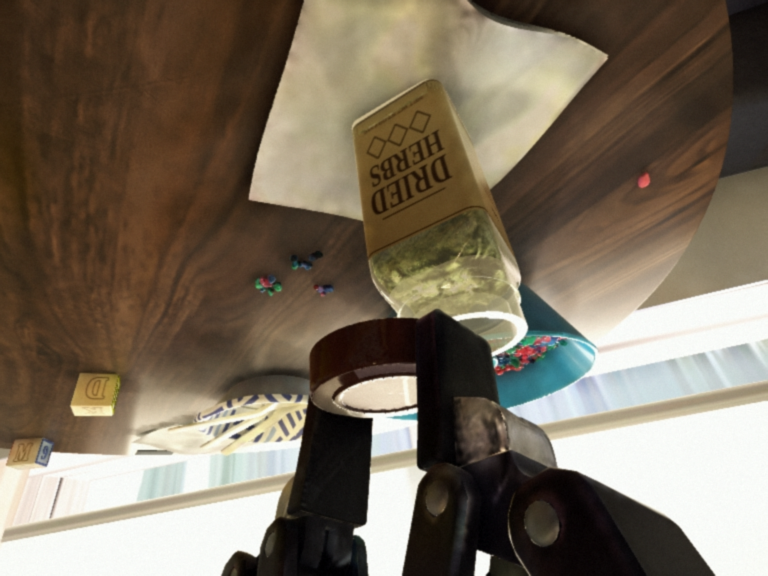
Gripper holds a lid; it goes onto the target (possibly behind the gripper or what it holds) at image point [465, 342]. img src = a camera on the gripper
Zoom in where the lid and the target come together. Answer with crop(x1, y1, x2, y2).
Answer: crop(150, 136, 590, 576)
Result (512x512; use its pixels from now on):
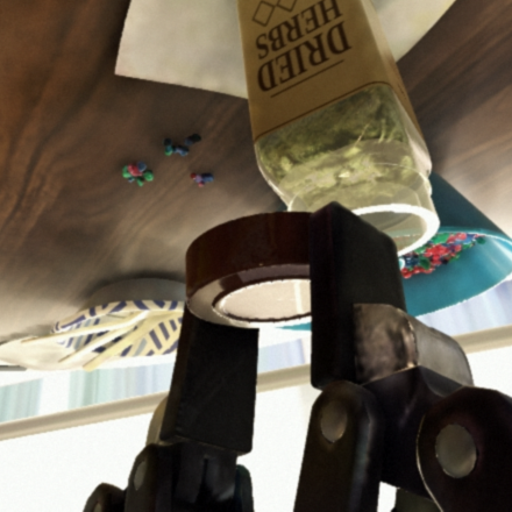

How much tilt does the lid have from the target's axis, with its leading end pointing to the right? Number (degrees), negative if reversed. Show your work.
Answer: Leading end at (274,254)
10 mm back along its center line: (278,291)
If it were straight, that would be at (279,292)
The difference has a component of 1.0 px to the left
At about 4.08 px/mm, that's 1.0 / 4.08 = 0.2 mm
Its tail end leans asin(0.2 / 10) = 1° that way, so its leading end points to the right
So: 1

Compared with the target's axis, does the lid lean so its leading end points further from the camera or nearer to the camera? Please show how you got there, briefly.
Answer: Leading end at (274,254)
10 mm back along its center line: (278,291)
If it were straight, that would be at (279,292)
The difference has a component of 0.4 px nearer to the camera
At about 1.4 px/mm, that's 0.4 / 1.4 = 0.3 mm
Its tail end leans asin(0.3 / 10) = 2° that way, so its leading end points further from the camera
So: further

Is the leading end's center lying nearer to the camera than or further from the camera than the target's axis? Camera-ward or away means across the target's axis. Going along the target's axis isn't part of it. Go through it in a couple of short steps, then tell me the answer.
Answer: Leading end at (274,254), target at (366,239)
Gap along the axis ≈ 2.0 mm
Pushed straight on, it lands at (273,246)
Its miss has a component of 9.6 px nearer to the camera
Scale that way ≈ 1.54 px/mm
Offset = 9.6 / 1.54 = 6.2 mm
So: nearer

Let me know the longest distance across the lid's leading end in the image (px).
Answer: 178

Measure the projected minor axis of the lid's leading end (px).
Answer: 75

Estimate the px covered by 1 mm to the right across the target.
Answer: 3.8

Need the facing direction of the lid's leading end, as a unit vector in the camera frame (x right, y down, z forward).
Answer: [-0.09, -0.82, 0.56]

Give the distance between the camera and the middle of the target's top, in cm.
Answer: 12.8 cm

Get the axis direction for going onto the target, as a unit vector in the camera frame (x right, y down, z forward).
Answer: [-0.12, -0.84, 0.54]

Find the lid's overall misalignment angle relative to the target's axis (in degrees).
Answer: 2
